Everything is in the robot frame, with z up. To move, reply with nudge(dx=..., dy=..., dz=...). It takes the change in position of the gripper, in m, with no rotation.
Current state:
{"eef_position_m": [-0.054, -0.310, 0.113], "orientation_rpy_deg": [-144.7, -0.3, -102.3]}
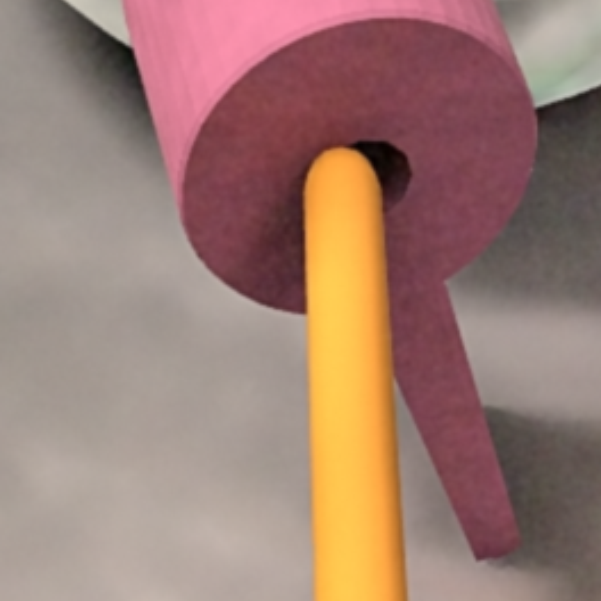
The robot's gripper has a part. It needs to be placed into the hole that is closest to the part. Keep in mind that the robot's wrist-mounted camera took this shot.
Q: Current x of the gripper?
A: -0.054 m
